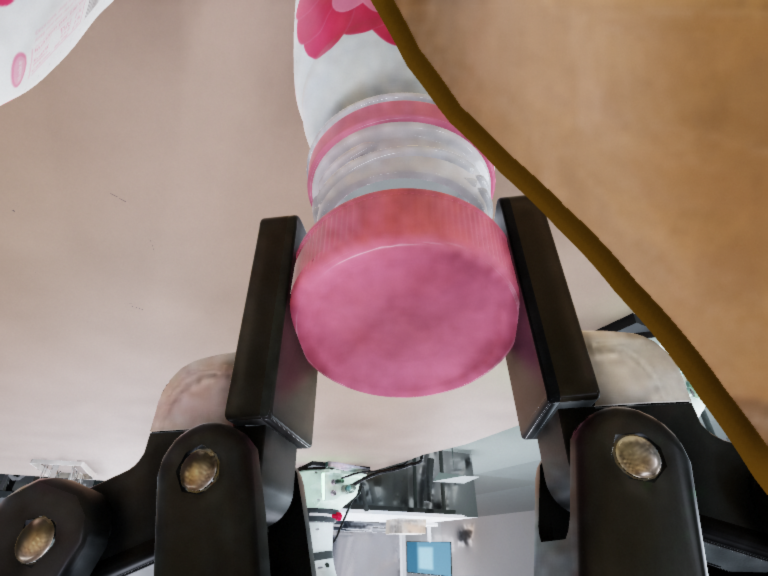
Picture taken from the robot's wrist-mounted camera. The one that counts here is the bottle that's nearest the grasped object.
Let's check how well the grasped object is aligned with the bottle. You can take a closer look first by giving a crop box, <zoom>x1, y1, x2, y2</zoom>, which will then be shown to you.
<zoom>280, 90, 620, 430</zoom>
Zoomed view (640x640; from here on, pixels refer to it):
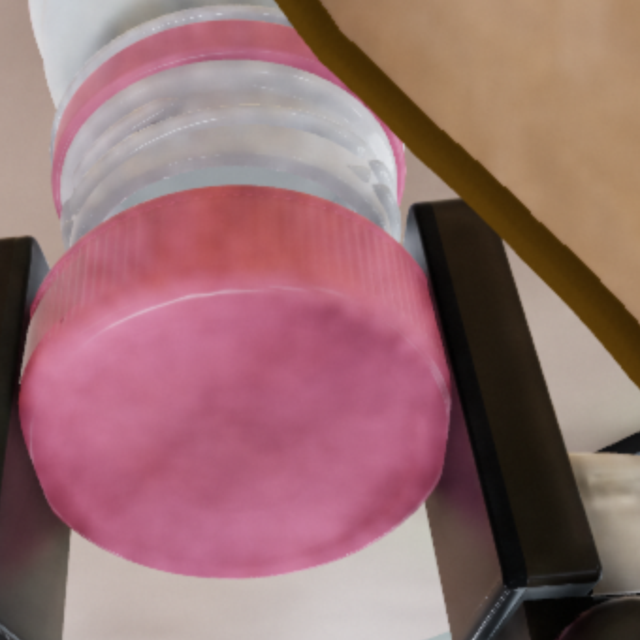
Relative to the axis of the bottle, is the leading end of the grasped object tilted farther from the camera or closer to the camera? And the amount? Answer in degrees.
Farther, 15 degrees
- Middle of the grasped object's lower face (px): (232, 370)
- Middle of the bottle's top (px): (230, 274)
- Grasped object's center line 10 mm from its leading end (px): (235, 444)
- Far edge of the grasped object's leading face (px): (236, 502)
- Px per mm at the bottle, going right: 9.2
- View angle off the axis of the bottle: 50 degrees
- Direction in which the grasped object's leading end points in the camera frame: [0.01, -0.67, 0.75]
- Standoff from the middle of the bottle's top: 12.6 mm
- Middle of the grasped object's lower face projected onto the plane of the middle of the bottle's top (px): (229, 272)
